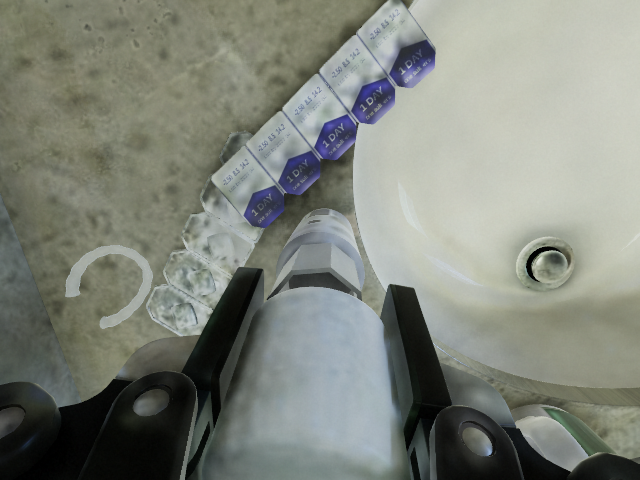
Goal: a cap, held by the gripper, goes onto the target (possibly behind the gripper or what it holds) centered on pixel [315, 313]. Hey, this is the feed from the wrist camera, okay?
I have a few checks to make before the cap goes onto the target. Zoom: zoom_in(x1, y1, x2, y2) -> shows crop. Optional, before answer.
zoom_in(170, 150, 500, 480)
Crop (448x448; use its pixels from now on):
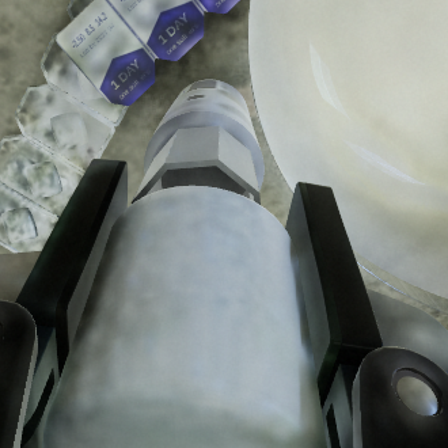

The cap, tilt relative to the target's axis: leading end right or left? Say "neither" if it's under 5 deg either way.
neither

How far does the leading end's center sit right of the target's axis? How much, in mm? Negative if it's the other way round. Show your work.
Leading end at (201, 255), target at (197, 222)
Gap along the axis ≈ 13.4 mm
Pushed straight on, it lands at (204, 224)
Its miss has a component of 7.5 px right
Scale that way ≈ 4.57 px/mm
Offset = 7.5 / 4.57 = 1.6 mm
So: 1.6

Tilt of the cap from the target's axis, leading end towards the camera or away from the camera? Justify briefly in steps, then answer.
Leading end at (201, 255)
30 mm back along its center line: (182, 423)
If it were straight, that would be at (190, 379)
The difference has a component of 51.3 px away from the camera
At about 6.66 px/mm, that's 51.3 / 6.66 = 7.7 mm
Its back end leans asin(7.7 / 30) = 15° that way, so its leading end points towards the camera
So: towards

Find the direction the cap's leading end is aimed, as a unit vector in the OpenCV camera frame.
[0.08, -0.45, 0.89]

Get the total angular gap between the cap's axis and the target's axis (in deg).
15
